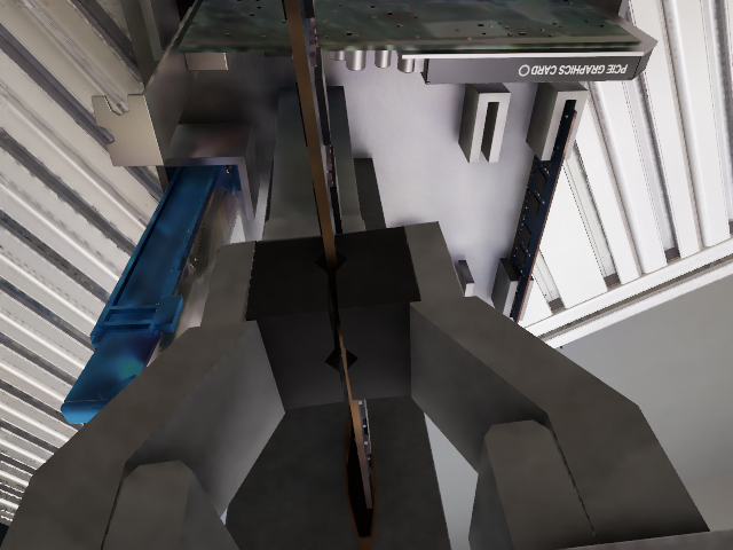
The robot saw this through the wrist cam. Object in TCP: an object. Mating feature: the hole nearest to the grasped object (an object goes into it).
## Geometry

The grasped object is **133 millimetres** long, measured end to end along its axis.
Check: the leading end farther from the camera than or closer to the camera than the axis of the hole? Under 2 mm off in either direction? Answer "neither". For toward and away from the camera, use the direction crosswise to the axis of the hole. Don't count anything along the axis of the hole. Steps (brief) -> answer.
Leading end at [364, 448], hole at [360, 468]
Gap along the axis ≈ 4.3 mm
Pushed straight in, it lands at [364, 457]
Its miss has a component of 11.4 px farther from the camera
Scale that way ≈ 3.62 px/mm
Offset = 11.4 / 3.62 = 3.1 mm
Answer: farther
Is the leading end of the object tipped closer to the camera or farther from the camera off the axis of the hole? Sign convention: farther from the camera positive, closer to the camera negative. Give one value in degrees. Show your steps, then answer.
If it were straight, the object would be seen about 31° from end-on
It's seen about 29° from end-on
Its rear end leans 31 - 29 = 2° closer to the camera, so its leading end points farther from the camera
Answer: +2
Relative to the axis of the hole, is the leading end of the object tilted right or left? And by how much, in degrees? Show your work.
Leading end at [364, 448]
50 mm back along its center line: [345, 312]
If it were straight, that would be at [367, 302]
The difference has a component of 21.7 px left
At about 5.34 px/mm, that's 21.7 / 5.34 = 4.1 mm
Its rear end leans asin(4.1 / 50) = 5° that way, so its leading end points right
Answer: right, 5 degrees
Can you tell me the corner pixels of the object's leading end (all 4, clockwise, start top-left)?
[357, 398], [362, 397], [372, 508], [367, 508]
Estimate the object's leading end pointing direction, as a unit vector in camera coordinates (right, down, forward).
[0.07, 0.74, 0.67]
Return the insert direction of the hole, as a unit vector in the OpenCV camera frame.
[-0.01, 0.77, 0.64]
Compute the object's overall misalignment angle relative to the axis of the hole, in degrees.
5 degrees
